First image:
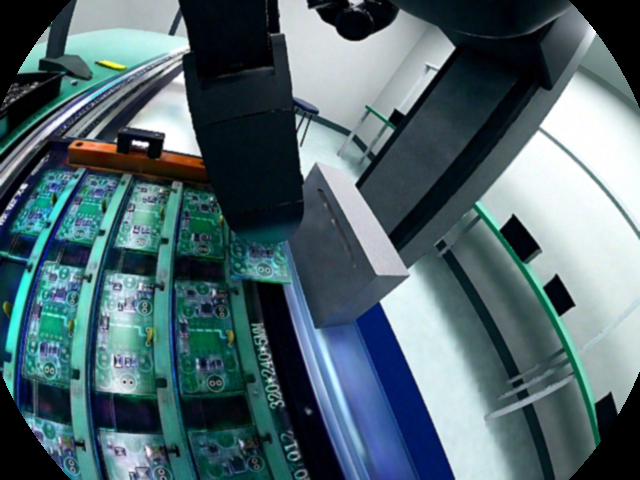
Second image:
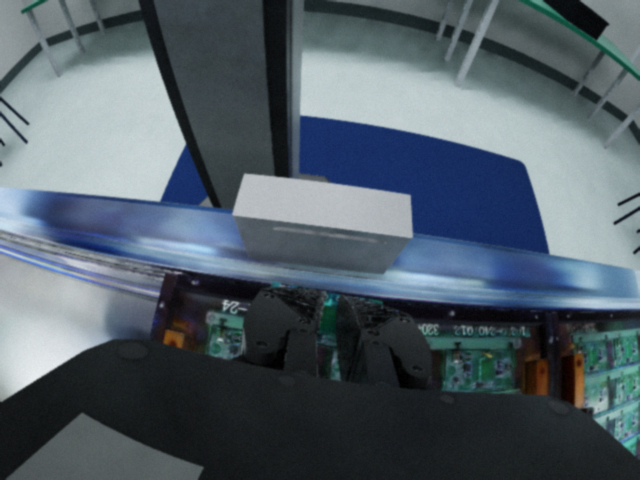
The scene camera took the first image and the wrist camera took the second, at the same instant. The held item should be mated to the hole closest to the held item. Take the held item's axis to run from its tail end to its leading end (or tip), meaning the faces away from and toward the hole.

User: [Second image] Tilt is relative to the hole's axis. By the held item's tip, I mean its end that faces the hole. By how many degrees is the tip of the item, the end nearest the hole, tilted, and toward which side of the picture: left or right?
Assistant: 4° to the right
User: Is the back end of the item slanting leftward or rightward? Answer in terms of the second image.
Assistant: It slants leftward.
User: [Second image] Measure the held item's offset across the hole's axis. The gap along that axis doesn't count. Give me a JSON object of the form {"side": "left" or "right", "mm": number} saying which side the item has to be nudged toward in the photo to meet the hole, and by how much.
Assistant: {"side": "left", "mm": 1.4}
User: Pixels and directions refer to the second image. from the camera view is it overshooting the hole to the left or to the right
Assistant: to the right
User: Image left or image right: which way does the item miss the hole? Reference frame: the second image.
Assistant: Image right
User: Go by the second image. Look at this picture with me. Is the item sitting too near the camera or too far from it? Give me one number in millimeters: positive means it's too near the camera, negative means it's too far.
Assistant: -14.7 mm
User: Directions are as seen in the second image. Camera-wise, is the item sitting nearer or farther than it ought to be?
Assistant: farther
